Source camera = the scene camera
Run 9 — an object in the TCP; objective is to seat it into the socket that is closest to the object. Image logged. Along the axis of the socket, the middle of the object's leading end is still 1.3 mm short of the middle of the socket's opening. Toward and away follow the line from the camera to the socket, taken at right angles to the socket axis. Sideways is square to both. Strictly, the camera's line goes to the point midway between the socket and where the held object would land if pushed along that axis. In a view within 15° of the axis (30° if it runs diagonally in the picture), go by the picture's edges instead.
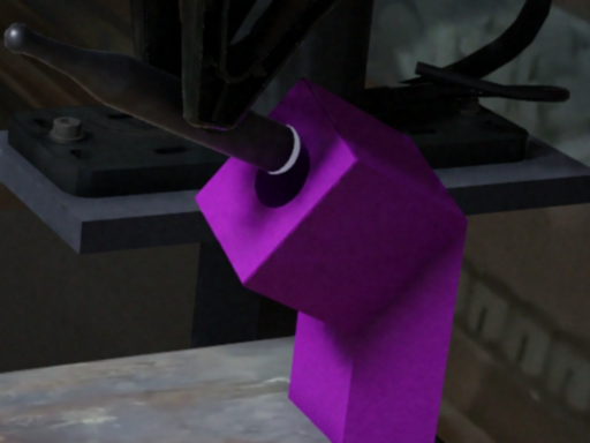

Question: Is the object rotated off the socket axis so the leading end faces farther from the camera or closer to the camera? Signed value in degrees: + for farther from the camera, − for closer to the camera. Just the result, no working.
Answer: -1

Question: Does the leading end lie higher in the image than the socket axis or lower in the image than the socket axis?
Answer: Higher

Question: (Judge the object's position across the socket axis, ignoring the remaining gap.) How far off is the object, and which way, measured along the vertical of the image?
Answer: 5.2 mm toward the top

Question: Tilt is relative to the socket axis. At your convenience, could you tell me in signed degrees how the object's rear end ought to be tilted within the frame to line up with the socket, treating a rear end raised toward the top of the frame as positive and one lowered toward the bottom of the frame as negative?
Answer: +4°

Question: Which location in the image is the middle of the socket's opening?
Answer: (282, 173)

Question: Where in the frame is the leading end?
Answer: (286, 152)

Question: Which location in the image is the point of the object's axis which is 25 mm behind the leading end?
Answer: (215, 122)

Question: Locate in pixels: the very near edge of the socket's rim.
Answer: (304, 184)

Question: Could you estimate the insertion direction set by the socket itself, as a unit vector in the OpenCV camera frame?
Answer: [0.66, 0.33, 0.68]

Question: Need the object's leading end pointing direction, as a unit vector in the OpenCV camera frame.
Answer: [0.70, 0.28, 0.66]

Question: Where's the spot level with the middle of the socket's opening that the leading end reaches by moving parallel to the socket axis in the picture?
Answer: (290, 154)
